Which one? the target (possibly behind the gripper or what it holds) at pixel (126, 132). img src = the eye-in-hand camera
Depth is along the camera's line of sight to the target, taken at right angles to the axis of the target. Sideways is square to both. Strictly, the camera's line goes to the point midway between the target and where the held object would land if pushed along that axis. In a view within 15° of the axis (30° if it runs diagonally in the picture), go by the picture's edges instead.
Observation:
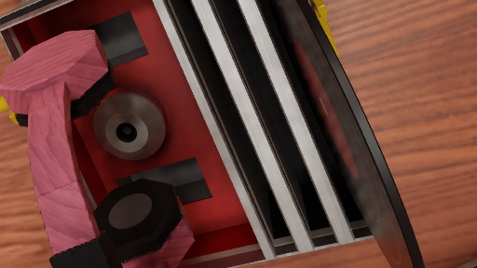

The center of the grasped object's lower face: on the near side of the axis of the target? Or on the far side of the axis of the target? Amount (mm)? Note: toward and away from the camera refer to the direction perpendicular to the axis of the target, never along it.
1 mm to the near side
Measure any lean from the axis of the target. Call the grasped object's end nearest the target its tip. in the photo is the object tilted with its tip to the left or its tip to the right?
left
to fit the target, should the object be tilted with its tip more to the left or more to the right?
right
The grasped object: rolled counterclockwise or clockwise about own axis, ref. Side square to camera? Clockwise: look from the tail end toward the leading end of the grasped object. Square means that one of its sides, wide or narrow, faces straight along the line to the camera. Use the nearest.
Counterclockwise
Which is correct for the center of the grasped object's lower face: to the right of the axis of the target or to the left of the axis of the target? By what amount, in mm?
12 mm left
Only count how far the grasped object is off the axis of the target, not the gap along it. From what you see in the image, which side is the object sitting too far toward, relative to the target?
The left
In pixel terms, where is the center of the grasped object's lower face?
(99, 131)
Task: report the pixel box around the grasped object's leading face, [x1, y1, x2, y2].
[29, 29, 162, 221]
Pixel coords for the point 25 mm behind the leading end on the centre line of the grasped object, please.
(101, 160)
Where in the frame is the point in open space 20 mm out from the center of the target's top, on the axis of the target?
(118, 151)
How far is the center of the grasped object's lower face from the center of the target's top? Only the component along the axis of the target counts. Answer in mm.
12 mm
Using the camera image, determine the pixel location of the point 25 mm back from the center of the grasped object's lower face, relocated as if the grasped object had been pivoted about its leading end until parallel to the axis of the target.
(86, 156)
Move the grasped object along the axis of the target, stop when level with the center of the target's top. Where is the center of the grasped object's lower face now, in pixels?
(104, 120)
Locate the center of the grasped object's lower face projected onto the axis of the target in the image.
(121, 144)
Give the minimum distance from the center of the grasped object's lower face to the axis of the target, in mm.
12
